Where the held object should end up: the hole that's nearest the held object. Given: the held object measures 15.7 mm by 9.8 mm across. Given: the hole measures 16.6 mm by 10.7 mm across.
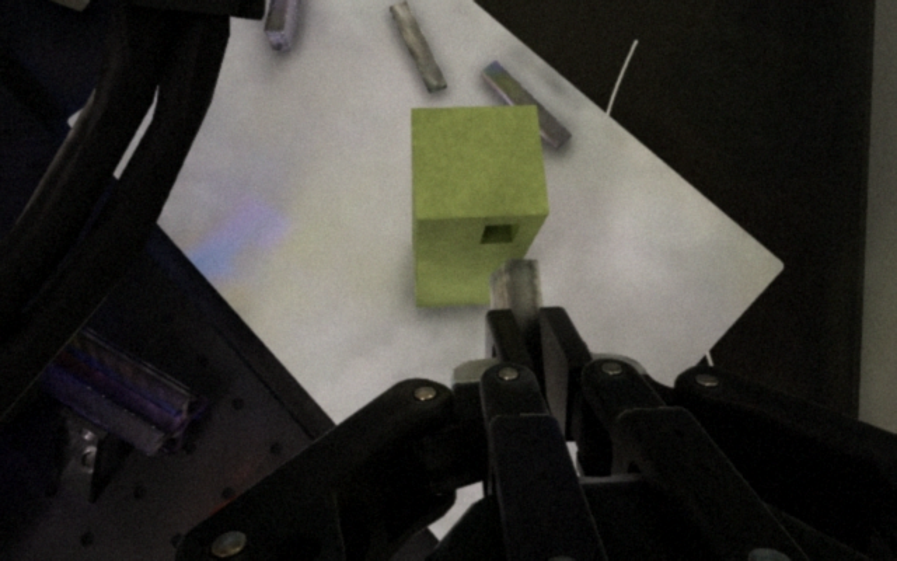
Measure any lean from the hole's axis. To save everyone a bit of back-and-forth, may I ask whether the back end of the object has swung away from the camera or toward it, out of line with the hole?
Toward
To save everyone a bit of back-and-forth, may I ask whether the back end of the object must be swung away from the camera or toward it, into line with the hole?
Away
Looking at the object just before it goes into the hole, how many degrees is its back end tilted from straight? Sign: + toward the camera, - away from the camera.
+5.0°
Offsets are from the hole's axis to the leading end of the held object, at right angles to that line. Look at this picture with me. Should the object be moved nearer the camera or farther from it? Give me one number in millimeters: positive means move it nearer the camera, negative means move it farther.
+3.2 mm
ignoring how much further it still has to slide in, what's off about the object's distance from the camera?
it's too far
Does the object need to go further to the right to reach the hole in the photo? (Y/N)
N
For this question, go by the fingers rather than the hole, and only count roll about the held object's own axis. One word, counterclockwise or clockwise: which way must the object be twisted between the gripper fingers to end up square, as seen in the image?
counterclockwise
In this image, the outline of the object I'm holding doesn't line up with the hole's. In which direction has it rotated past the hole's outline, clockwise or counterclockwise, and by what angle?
Clockwise, 15.4°.
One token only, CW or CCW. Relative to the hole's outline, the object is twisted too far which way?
CW
